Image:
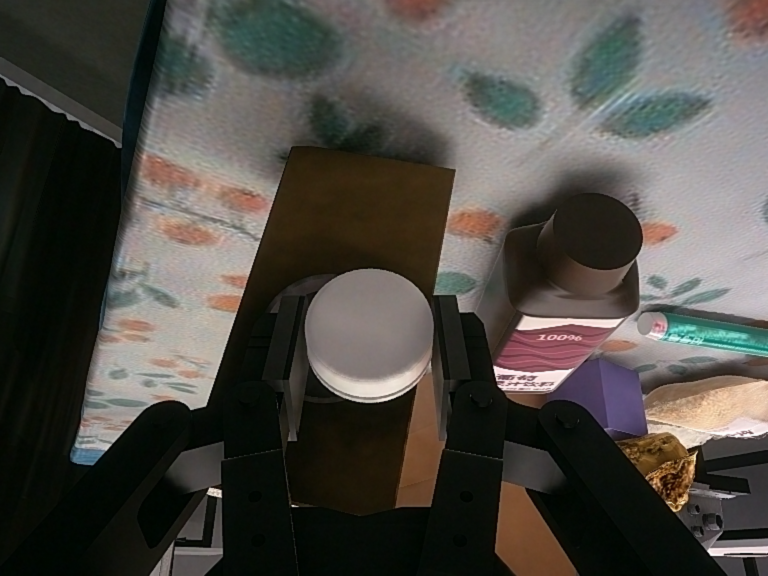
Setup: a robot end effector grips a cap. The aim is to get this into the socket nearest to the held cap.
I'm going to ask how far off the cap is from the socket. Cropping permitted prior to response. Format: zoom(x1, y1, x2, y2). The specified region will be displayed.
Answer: zoom(60, 156, 480, 576)
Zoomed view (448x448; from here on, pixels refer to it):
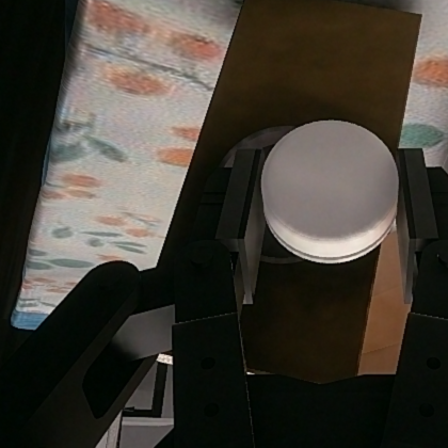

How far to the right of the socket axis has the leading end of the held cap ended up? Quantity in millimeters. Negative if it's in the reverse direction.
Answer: 12.8

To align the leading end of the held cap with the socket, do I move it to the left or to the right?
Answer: left

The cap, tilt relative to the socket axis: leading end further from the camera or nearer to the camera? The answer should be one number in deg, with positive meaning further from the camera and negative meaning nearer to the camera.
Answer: -5

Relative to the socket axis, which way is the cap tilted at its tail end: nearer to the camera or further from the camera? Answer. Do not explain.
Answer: further

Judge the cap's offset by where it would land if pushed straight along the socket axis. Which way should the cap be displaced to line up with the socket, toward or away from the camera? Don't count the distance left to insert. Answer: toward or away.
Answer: away

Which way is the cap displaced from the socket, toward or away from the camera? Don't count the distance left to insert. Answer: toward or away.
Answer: toward
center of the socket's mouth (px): [284, 191]
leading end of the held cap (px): [330, 199]
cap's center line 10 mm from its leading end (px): [330, 183]
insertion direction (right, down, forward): [-0.01, 0.43, 0.90]
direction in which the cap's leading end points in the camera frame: [0.00, 0.50, 0.86]

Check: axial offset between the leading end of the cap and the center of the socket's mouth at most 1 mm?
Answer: no
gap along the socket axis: 7.0 mm
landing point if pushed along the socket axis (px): [331, 207]
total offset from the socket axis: 14.7 mm
